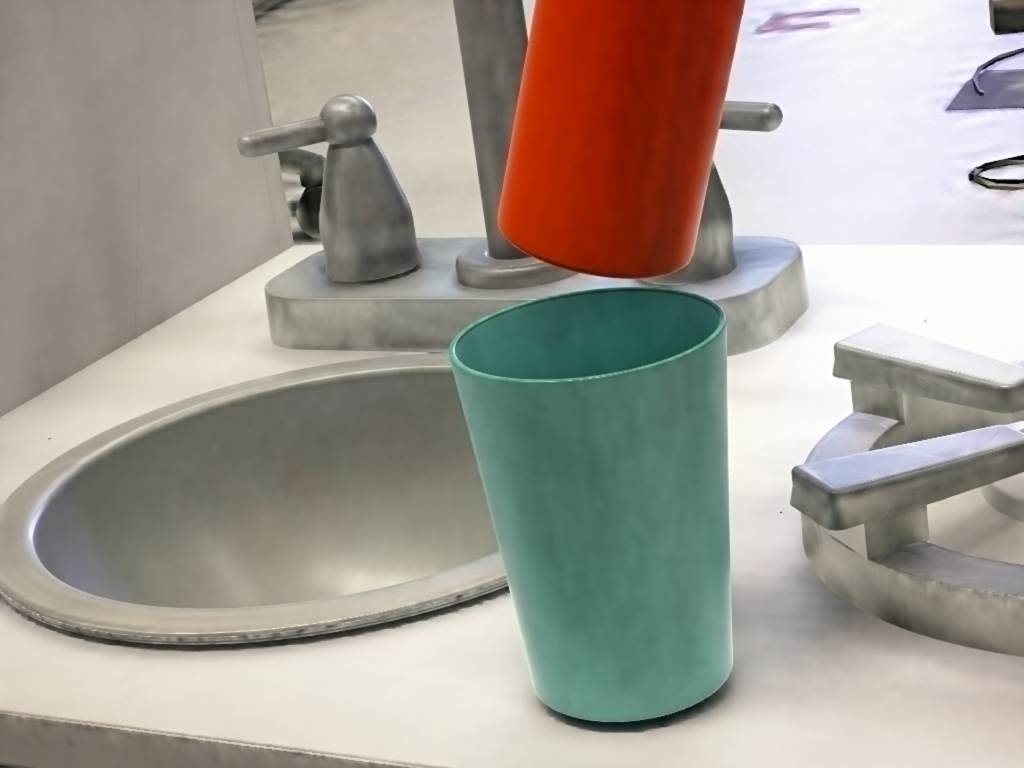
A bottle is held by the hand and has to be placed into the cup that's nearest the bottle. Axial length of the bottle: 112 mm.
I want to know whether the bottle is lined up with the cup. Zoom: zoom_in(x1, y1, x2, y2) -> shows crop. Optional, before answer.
zoom_in(350, 0, 940, 590)
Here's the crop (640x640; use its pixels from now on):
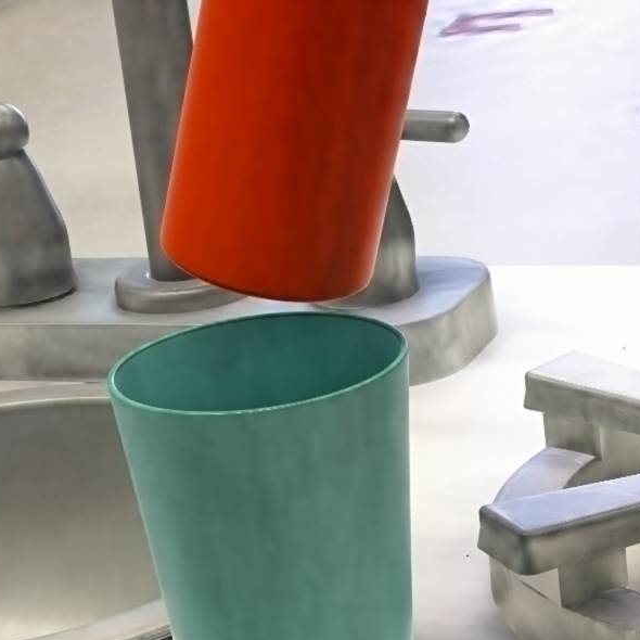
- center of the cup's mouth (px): (256, 359)
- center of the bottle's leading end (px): (265, 260)
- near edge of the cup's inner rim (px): (262, 408)
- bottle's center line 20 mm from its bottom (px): (287, 144)
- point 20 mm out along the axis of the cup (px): (240, 240)
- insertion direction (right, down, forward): [0.14, 0.93, 0.33]
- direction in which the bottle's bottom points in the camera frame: [-0.16, 0.89, 0.43]
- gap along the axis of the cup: 13 mm
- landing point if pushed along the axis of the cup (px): (275, 338)
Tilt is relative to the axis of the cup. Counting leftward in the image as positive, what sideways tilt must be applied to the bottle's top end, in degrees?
17.0°
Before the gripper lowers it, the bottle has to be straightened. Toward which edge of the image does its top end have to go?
Left
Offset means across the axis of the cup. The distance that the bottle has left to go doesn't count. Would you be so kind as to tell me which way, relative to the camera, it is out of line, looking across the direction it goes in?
Away from the camera
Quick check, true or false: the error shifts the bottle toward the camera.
False
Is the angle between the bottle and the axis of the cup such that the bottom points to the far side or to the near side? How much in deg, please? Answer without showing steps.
6.2° to the far side
